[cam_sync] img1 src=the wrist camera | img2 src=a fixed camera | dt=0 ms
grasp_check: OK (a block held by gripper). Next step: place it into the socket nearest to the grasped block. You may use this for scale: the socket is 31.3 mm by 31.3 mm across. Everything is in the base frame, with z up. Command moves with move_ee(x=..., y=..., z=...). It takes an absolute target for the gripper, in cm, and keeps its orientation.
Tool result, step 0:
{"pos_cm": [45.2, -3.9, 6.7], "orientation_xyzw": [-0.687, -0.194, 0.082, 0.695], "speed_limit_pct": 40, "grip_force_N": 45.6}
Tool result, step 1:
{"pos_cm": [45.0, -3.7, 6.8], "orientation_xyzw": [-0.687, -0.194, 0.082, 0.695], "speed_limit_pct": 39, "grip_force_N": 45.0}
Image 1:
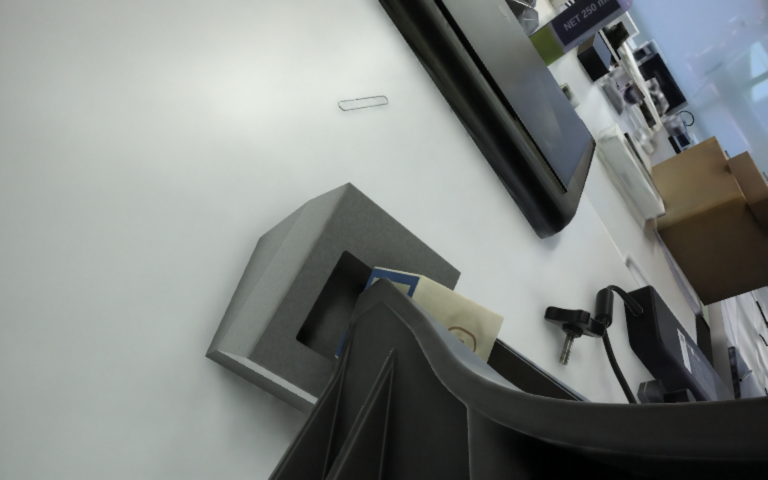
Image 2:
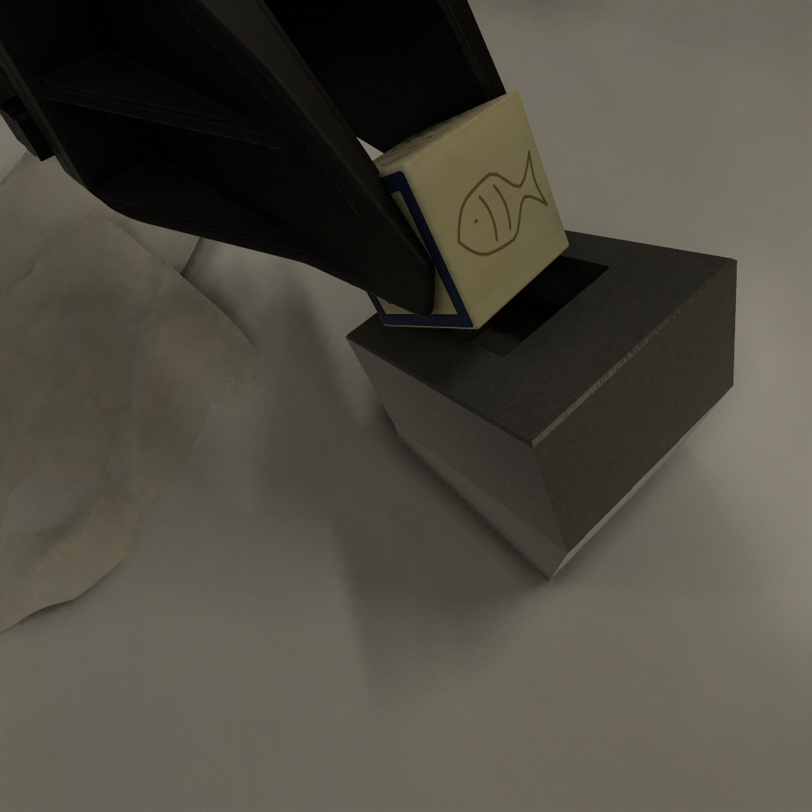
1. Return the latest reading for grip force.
45.0 N

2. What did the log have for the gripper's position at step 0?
[45.2, -3.9, 6.7]
